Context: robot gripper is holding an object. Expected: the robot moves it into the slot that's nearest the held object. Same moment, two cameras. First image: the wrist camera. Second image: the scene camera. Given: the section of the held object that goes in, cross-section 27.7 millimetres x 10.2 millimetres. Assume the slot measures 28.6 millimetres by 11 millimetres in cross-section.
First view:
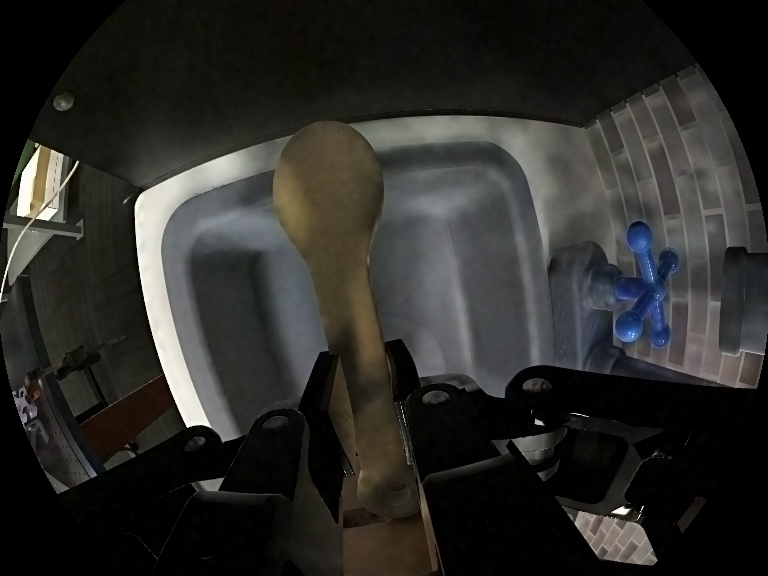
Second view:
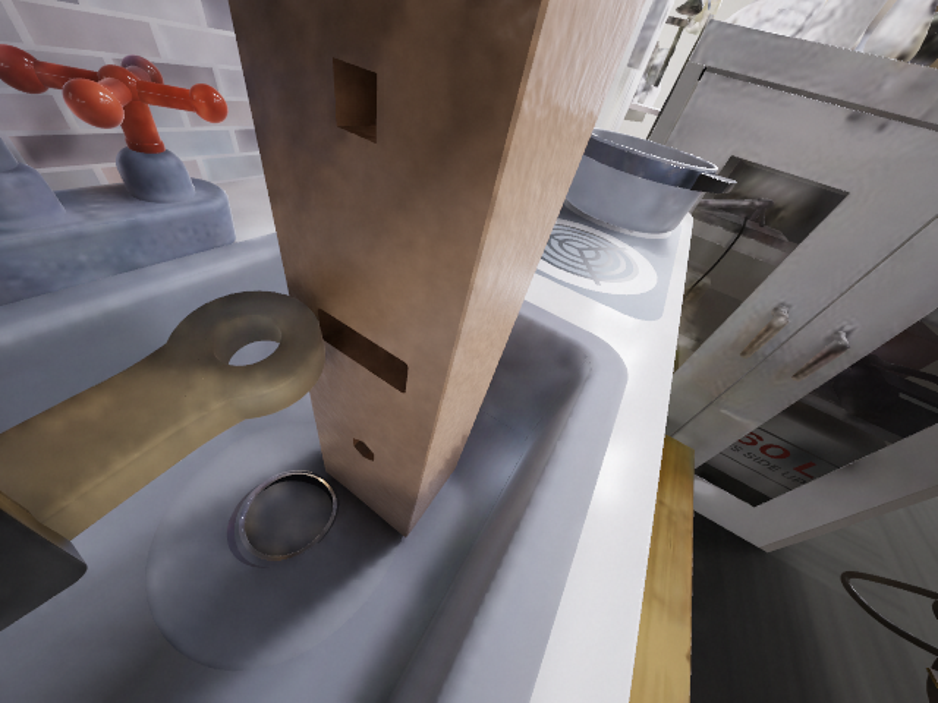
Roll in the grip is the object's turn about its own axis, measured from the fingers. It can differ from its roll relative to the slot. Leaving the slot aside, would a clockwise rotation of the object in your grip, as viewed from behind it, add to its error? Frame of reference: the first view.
Yes
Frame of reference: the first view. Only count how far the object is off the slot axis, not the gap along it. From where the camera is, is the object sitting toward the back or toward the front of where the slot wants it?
front
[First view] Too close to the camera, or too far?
Too close.
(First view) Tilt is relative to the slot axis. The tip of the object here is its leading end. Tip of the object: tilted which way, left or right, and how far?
3° to the left
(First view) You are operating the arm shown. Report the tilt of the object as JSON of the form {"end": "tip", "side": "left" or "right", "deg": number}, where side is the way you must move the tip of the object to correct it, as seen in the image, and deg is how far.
{"end": "tip", "side": "right", "deg": 3}
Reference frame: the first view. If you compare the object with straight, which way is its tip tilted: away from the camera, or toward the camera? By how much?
Toward the camera, 8 degrees
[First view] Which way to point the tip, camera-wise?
Away from the camera.
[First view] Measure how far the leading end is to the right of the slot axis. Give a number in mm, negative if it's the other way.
14
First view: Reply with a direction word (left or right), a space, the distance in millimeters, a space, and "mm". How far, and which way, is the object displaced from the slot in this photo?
right 14 mm
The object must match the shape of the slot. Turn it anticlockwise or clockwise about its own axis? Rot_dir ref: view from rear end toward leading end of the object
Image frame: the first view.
Anticlockwise
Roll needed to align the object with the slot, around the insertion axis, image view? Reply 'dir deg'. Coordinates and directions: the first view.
ccw 6
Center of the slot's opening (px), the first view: [366, 515]
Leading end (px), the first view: [401, 510]
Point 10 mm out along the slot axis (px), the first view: [360, 502]
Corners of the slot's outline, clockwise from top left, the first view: [334, 511], [397, 500], [401, 518], [333, 529]
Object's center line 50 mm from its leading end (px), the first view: [374, 408]
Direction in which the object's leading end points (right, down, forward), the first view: [0.21, 0.98, -0.07]
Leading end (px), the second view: [308, 316]
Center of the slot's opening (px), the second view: [361, 350]
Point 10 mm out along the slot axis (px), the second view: [327, 373]
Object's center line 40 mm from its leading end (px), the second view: [112, 439]
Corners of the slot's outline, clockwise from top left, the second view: [317, 305], [408, 364], [405, 395], [321, 338]
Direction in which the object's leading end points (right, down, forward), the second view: [0.56, -0.59, 0.58]
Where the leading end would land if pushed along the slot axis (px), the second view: [316, 312]
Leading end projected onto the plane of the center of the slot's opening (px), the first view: [402, 513]
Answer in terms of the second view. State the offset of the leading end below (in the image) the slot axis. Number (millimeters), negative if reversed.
-13
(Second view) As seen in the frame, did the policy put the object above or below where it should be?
Above
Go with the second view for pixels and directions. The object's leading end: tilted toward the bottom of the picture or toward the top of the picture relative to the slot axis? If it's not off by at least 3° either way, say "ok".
Up
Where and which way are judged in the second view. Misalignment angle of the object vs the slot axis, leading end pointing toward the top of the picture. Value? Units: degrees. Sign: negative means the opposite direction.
4
